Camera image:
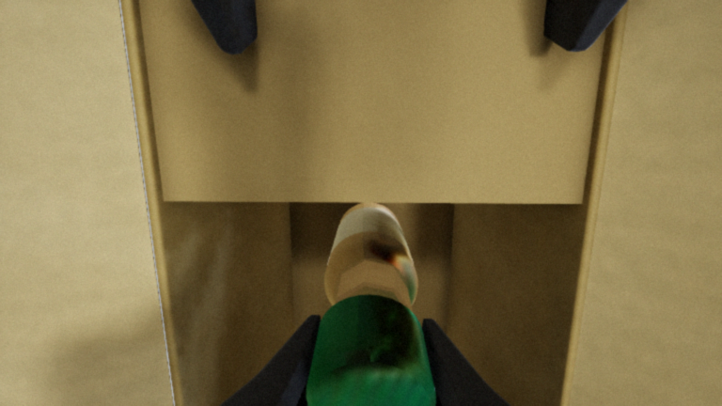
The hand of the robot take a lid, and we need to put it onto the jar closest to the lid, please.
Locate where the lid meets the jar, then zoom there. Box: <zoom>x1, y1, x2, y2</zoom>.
<zoom>250, 196, 460, 406</zoom>
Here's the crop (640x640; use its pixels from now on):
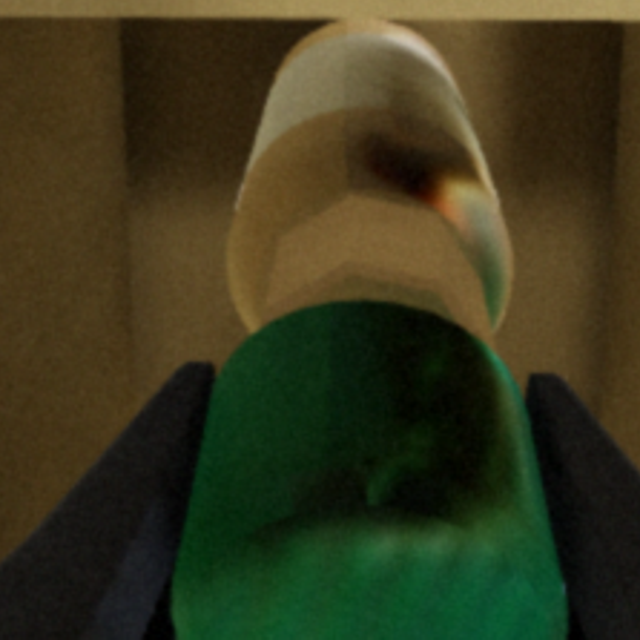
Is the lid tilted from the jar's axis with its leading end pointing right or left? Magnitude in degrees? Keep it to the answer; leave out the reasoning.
0 degrees
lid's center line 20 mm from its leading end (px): (363, 609)
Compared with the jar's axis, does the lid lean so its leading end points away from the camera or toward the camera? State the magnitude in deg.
toward, 8 degrees
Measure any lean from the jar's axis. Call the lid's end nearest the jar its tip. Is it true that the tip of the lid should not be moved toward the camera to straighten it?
Yes
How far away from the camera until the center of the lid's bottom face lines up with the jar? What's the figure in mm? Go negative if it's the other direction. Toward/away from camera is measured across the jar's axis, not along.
-1.7
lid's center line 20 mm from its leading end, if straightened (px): (365, 581)
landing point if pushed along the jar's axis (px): (367, 394)
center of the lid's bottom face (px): (367, 433)
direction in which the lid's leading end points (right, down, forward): [0.04, -0.35, 0.94]
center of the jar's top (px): (371, 379)
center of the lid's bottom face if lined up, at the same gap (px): (370, 418)
